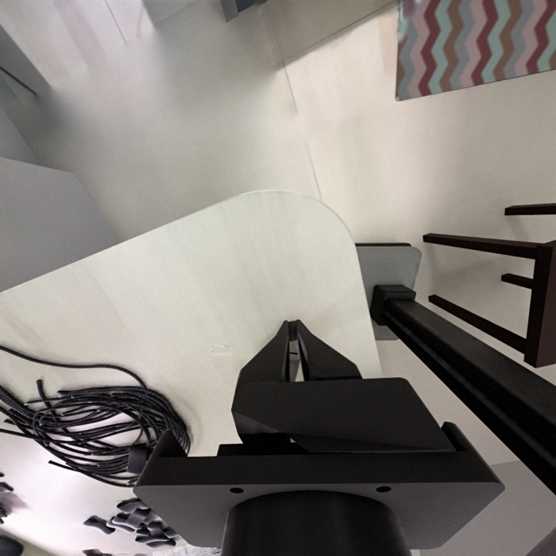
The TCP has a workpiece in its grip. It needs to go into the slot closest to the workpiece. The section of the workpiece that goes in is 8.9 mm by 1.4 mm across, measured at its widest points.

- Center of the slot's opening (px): [292, 353]
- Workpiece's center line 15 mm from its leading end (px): [292, 326]
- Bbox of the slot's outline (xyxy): [287, 351, 297, 354]
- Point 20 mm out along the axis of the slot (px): [296, 335]
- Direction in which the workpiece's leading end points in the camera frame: [0.11, 0.93, 0.35]
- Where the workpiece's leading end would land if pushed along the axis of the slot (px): [290, 354]

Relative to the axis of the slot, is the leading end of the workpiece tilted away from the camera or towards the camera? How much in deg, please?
5° away

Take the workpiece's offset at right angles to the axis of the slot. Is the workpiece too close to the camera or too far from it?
Too close

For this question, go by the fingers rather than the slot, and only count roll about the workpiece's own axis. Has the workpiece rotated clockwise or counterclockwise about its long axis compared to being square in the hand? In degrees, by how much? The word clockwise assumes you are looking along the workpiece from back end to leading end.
Unclear from this view: probably between 5° counterclockwise and 40° counterclockwise. I'd look again from closer, or from another side.

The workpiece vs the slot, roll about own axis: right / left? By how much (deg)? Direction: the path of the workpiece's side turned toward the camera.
Unclear from this view: probably between 8° left and 27° right. A closer look or another angle would help.

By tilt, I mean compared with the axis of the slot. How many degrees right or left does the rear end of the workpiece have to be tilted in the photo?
14° right.

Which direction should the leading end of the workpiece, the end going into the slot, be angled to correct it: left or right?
left
